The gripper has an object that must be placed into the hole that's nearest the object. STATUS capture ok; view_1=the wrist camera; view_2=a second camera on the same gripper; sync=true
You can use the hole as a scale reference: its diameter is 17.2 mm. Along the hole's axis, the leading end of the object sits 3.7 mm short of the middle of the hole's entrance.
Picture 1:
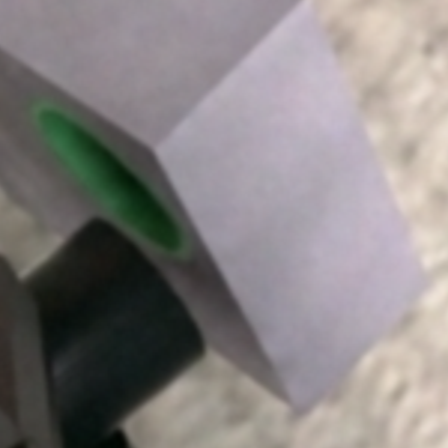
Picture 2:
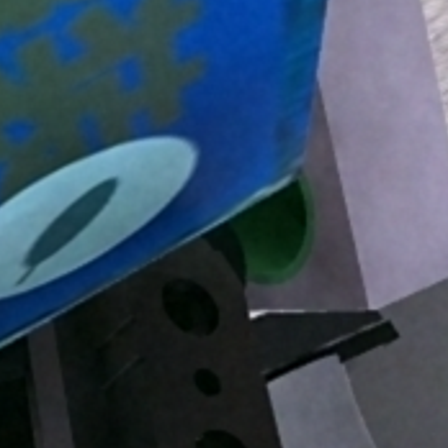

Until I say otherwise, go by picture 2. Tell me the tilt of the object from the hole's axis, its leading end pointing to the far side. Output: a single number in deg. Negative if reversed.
5

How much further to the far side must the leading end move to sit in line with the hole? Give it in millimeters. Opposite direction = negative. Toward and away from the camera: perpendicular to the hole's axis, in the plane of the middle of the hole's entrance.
-8.1

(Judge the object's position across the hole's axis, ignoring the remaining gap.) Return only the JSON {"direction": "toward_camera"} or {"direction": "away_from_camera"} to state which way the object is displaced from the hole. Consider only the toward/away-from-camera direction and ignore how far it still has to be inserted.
{"direction": "away_from_camera"}

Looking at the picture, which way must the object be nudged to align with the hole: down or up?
Up

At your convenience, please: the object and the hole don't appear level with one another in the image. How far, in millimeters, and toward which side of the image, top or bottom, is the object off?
Toward the bottom, 4.6 mm

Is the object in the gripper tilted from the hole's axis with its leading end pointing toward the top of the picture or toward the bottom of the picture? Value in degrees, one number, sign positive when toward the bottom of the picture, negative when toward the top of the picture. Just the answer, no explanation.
5

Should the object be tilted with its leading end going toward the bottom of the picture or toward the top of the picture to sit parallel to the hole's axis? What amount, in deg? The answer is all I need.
Up, 5°
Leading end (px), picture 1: (151, 285)
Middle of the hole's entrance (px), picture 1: (109, 180)
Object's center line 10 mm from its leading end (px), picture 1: (63, 355)
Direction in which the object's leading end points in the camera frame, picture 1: [0.77, -0.61, 0.18]
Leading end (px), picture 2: (199, 263)
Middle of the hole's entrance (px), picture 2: (251, 203)
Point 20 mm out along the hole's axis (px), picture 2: (117, 249)
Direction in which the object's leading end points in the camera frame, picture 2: [0.75, -0.20, 0.63]
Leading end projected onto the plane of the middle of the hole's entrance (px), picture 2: (221, 255)
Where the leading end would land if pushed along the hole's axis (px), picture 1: (179, 256)
